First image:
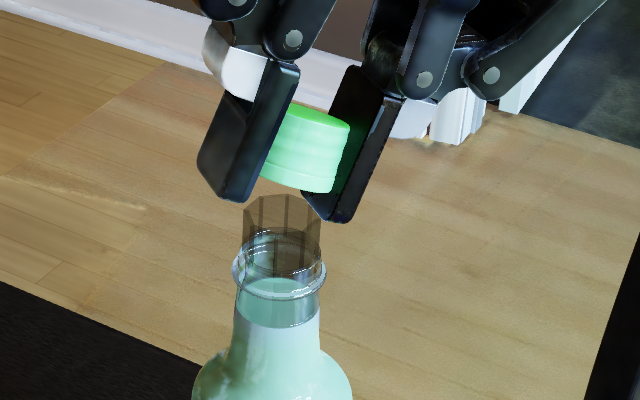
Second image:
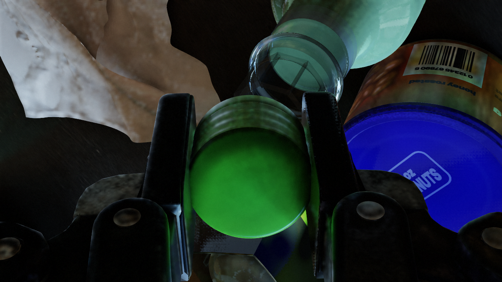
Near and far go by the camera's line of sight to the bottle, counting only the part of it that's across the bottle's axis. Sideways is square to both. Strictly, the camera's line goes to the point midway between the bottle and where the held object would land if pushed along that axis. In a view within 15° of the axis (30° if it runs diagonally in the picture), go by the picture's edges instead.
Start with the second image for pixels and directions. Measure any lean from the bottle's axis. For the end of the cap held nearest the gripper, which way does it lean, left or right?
right

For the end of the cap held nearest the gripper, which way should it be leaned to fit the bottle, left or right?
left

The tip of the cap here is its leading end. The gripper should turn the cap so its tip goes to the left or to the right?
So the tip goes to the right.

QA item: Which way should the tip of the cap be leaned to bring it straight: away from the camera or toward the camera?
The tip should be leaned 23.6° toward the camera.

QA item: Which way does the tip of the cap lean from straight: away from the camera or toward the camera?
The tip leans 23.6° away from the camera.

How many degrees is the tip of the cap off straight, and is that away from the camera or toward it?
23.6°, away from the camera
